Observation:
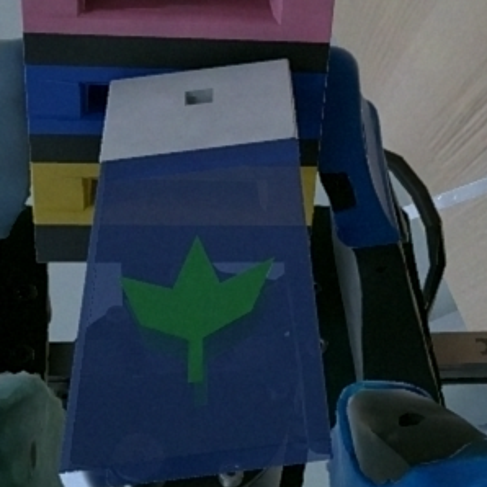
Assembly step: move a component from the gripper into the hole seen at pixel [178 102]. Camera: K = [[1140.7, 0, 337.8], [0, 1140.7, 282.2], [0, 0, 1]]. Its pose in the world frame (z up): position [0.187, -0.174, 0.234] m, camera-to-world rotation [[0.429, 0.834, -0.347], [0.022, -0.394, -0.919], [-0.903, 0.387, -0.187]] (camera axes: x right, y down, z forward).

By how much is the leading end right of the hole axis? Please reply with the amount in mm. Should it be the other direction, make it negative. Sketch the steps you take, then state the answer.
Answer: Leading end at (201, 78), hole at (178, 102)
Gap along the axis ≈ 1.4 mm
Pushed straight in, it lands at (200, 74)
Its miss has a component of 24.3 px right
Scale that way ≈ 6.79 px/mm
Offset = 24.3 / 6.79 = 3.6 mm
So: 3.6
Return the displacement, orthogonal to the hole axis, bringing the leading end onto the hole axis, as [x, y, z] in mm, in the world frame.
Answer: [0.9, -3.5, 4.3]
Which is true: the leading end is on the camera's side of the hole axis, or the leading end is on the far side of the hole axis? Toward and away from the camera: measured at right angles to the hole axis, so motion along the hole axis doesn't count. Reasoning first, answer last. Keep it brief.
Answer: Leading end at (201, 78), hole at (178, 102)
Gap along the axis ≈ 1.4 mm
Pushed straight in, it lands at (200, 74)
Its miss has a component of 26.6 px towards the camera
Scale that way ≈ 6.16 px/mm
Offset = 26.6 / 6.16 = 4.3 mm
So: Camera's side
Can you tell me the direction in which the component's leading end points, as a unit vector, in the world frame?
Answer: [-0.83, -0.47, -0.31]
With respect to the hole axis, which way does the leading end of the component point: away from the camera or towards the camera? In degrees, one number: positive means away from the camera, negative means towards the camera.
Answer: -3
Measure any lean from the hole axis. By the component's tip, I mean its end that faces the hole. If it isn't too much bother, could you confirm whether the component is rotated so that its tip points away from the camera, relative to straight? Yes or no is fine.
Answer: No
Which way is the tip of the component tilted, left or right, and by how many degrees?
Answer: Right, 3 degrees
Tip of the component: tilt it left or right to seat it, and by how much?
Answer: Left by 3°
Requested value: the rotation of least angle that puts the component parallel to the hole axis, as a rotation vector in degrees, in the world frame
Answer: [-2, 3, 2]
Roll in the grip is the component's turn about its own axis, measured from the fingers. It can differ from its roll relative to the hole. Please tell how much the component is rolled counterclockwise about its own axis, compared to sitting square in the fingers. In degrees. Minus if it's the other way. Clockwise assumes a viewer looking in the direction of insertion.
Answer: 6
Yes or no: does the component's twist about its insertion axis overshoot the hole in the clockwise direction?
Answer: No
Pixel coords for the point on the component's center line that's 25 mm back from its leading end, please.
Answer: (200, 172)
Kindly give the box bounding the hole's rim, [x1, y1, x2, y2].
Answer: [85, 85, 271, 120]
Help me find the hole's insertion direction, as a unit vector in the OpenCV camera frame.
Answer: [-0.14, -0.58, 0.80]
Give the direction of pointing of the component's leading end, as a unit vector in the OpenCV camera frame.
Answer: [-0.09, -0.62, 0.78]
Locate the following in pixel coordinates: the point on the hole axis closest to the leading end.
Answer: (179, 107)
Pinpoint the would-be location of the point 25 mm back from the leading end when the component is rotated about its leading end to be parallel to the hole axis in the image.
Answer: (210, 163)
